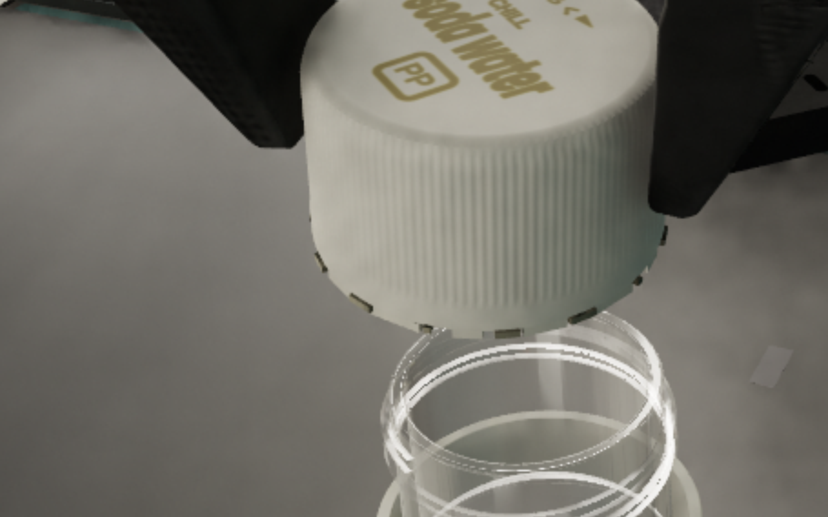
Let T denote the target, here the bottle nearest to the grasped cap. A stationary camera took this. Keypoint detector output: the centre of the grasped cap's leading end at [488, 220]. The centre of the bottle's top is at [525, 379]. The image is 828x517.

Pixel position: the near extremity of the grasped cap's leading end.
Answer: [498, 343]
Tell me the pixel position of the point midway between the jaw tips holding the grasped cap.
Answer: [472, 172]
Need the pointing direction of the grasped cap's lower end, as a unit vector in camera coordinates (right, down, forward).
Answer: [0.00, 0.85, 0.53]
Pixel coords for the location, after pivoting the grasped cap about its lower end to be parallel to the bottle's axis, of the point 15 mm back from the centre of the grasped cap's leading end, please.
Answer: [473, 66]
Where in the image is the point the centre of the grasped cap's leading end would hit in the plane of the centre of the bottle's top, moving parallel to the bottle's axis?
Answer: [502, 359]
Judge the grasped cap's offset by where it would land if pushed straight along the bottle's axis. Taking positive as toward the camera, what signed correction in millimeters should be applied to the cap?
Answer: +3 mm
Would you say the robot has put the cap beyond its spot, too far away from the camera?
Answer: Yes
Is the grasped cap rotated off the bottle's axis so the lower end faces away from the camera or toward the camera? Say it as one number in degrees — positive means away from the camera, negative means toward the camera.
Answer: 6
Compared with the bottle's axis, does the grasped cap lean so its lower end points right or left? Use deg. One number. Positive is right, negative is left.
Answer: -3
